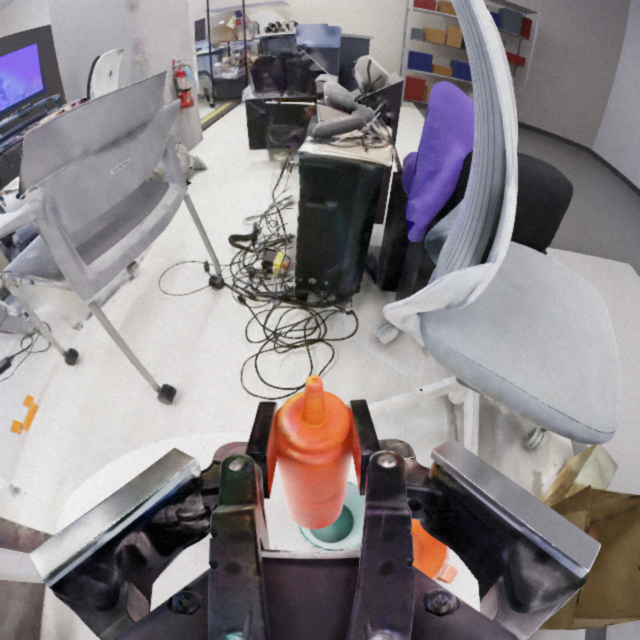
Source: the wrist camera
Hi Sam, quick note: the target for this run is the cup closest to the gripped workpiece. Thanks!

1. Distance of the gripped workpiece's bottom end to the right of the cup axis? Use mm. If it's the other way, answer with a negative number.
-13.2

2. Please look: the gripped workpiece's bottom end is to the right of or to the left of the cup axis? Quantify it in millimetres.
Left, 13.2 mm

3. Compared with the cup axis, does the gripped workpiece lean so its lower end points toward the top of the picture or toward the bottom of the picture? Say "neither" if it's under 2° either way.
Down

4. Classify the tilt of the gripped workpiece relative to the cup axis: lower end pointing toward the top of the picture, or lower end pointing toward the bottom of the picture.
Down

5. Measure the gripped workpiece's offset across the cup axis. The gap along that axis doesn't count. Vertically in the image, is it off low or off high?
High

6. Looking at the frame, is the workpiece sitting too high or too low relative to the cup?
Too high

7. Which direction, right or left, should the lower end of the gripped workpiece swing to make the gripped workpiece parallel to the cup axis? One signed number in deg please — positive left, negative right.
-1

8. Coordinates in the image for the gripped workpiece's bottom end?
(314, 503)

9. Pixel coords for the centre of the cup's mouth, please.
(336, 514)

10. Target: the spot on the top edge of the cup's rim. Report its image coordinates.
(335, 480)

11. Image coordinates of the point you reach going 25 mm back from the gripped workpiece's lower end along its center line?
(315, 490)

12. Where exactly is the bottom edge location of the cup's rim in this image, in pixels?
(336, 550)

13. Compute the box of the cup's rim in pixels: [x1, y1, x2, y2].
[298, 480, 373, 549]

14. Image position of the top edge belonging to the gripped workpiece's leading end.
(314, 478)

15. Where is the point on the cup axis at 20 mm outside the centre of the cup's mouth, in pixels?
(338, 511)

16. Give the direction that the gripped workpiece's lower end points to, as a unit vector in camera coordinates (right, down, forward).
[-0.03, 0.77, 0.64]

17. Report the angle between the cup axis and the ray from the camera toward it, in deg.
7°

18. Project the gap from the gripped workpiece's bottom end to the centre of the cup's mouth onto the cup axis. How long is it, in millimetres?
Unclear from nearly end-on: probably 0 to 22 mm. A look from the side would settle it.

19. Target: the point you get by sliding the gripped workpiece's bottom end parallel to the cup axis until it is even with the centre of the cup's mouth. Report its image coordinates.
(314, 504)
